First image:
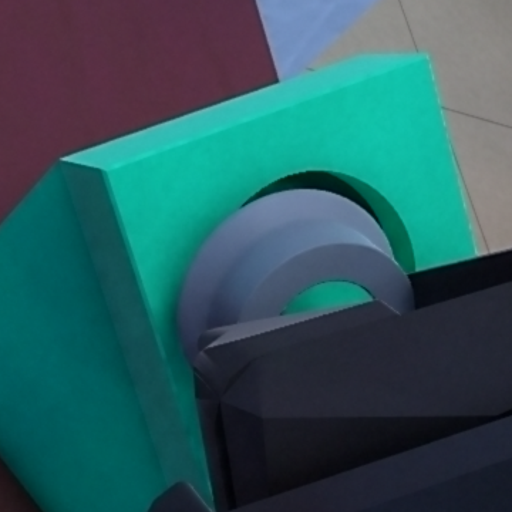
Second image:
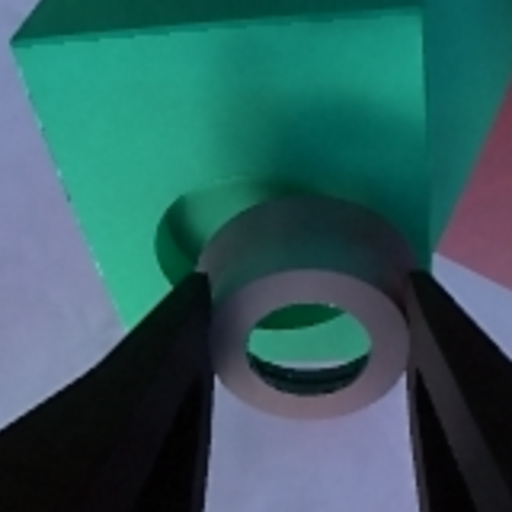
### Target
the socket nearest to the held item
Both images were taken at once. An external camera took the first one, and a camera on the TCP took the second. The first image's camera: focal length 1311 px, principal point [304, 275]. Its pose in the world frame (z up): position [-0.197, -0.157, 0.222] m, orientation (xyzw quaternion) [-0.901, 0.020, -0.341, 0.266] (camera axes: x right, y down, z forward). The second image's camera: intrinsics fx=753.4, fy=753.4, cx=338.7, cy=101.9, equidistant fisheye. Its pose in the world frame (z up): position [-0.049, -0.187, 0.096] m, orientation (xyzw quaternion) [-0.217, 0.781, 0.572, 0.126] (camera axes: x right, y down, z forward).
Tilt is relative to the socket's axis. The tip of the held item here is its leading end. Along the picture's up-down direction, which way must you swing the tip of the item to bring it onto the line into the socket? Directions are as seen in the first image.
Downward
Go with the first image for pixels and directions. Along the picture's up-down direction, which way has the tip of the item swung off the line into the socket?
Upward
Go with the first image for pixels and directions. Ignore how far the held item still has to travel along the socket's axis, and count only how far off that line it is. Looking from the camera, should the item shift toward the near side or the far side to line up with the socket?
Far side
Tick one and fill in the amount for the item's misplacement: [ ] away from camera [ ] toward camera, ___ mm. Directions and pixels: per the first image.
Toward camera, 7.0 mm
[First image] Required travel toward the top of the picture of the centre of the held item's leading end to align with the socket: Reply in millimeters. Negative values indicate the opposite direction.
+3.8
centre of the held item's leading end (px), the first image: [288, 301]
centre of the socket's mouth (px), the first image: [315, 286]
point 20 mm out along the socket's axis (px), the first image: [372, 304]
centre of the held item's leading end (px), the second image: [308, 292]
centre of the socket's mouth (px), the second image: [264, 261]
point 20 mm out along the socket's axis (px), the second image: [252, 354]
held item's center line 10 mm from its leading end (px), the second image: [308, 330]
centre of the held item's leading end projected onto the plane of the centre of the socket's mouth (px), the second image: [310, 265]
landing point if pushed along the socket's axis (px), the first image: [272, 295]
